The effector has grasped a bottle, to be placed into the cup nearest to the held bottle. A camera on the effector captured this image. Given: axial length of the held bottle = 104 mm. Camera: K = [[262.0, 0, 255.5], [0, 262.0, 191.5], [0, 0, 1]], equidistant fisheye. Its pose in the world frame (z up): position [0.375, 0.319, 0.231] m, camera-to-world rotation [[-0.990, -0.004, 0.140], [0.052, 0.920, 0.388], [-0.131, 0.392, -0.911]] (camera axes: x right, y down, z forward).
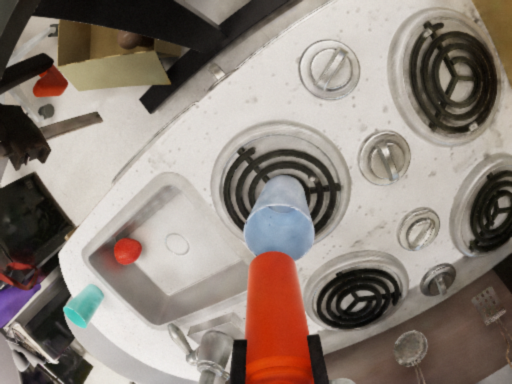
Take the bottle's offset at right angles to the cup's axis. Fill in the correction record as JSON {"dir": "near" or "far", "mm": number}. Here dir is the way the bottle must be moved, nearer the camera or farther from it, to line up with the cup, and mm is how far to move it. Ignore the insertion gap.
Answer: {"dir": "near", "mm": 23.2}
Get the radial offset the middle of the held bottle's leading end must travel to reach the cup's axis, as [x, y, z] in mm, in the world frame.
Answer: [-4.1, -22.9, 0.0]
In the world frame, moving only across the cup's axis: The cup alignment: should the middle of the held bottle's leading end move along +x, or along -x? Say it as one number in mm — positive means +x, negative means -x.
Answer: -4.1
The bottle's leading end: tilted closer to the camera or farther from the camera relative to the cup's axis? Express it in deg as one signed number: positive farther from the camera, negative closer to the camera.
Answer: 1.4
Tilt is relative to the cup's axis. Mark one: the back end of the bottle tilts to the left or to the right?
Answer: right
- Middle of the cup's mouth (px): (278, 236)
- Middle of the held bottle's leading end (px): (272, 269)
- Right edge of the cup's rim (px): (313, 239)
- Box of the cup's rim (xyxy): [245, 205, 313, 262]
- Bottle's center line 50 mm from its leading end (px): (276, 325)
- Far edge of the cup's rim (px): (275, 262)
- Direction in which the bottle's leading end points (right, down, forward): [0.01, -0.38, 0.93]
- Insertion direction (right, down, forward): [0.13, -0.39, 0.91]
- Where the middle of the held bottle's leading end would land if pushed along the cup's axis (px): (273, 262)
